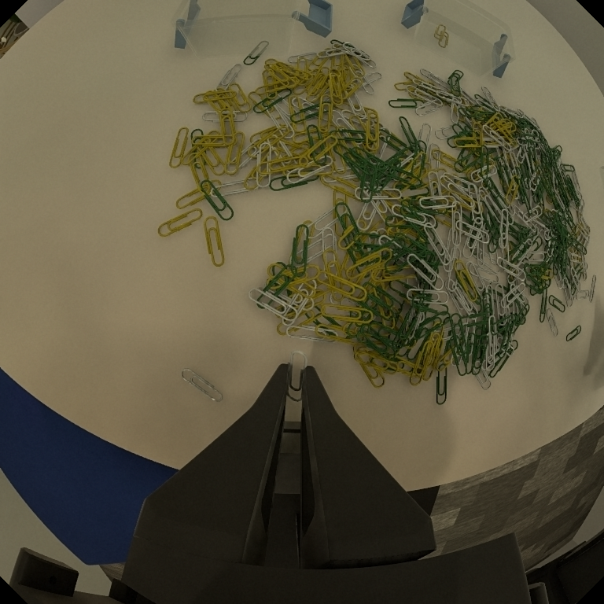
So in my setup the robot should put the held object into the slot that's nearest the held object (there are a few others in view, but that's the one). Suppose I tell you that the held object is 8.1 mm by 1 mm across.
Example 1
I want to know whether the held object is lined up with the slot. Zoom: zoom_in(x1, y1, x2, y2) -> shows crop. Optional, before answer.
zoom_in(220, 330, 360, 470)
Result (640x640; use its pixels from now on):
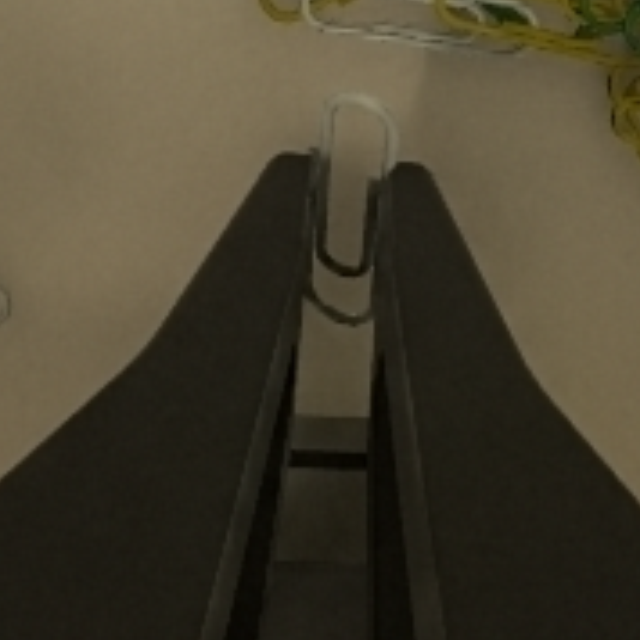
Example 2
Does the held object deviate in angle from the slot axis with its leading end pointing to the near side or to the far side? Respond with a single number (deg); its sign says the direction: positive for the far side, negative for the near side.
10
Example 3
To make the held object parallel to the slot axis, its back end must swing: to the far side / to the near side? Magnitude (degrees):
10° to the far side
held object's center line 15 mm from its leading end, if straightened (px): [347, 194]
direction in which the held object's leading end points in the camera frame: [-0.07, 0.85, 0.52]
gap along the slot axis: 15.8 mm
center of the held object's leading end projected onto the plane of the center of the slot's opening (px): [329, 434]
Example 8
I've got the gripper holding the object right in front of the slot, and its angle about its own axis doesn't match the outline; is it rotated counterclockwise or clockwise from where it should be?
It's rotated 25° clockwise from where it should be.
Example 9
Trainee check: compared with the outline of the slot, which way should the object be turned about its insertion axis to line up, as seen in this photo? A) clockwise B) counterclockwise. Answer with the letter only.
B
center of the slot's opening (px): [320, 459]
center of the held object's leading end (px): [337, 320]
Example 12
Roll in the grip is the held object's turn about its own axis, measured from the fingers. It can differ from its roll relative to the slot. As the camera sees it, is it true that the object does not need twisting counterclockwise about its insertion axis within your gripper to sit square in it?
No
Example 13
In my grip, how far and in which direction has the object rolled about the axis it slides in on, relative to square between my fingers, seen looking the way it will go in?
22° clockwise
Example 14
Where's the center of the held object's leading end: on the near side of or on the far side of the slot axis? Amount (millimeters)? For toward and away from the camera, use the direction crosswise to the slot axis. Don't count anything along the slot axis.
3.7 mm to the far side
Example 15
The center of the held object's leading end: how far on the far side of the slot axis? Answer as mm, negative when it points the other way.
3.7
